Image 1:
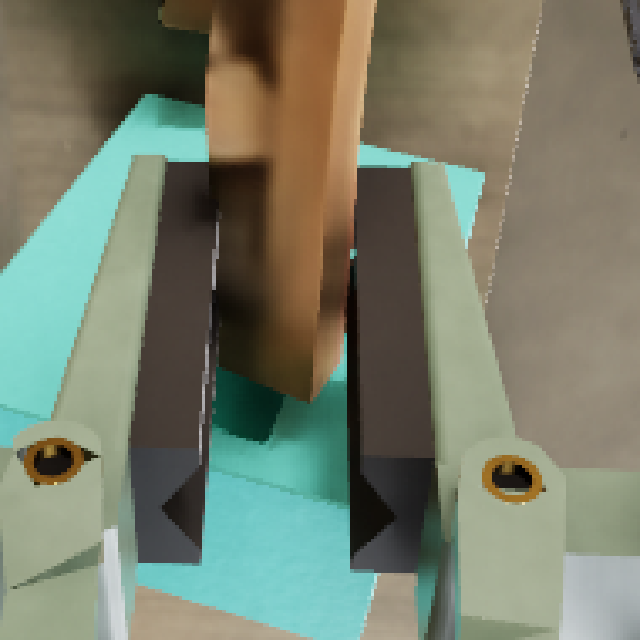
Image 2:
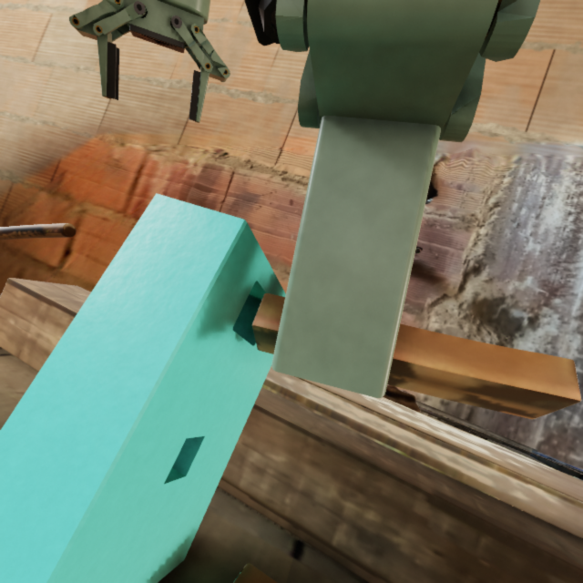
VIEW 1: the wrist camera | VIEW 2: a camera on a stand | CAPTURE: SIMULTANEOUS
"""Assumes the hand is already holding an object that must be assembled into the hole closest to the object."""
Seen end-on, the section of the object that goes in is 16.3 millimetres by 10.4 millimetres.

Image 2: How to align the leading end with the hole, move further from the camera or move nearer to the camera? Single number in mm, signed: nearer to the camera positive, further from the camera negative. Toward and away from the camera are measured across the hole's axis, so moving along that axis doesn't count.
-9.7

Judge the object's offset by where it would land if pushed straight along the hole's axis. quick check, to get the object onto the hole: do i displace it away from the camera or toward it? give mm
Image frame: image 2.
away from the camera, 9.7 mm

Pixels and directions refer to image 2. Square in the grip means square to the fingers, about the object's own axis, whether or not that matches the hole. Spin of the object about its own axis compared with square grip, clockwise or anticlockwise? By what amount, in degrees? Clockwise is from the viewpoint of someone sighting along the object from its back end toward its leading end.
28 degrees clockwise

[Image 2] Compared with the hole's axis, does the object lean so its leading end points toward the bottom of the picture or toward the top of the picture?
Down

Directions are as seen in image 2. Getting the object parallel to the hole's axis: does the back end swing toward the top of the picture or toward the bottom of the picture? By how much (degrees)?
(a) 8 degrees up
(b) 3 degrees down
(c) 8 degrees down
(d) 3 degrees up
c

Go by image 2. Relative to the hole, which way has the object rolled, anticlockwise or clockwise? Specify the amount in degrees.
14 degrees clockwise

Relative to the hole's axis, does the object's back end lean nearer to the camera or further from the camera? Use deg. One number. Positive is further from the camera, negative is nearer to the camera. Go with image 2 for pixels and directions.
5

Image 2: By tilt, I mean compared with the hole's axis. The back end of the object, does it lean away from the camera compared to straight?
Yes
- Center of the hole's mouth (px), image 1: (209, 390)
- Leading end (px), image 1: (279, 365)
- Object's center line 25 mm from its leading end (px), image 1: (284, 237)
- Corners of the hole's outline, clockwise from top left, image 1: (157, 340), (294, 377), (265, 445), (121, 404)
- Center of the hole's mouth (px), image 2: (255, 315)
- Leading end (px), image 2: (259, 322)
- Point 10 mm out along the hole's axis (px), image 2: (283, 327)
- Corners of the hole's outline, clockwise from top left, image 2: (256, 279), (274, 304), (254, 346), (231, 330)
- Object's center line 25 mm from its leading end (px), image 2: (349, 343)
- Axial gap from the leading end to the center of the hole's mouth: 5.8 mm
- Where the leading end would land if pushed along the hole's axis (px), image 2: (241, 315)
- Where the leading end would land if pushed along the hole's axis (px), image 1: (274, 395)

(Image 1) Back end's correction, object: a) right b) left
a
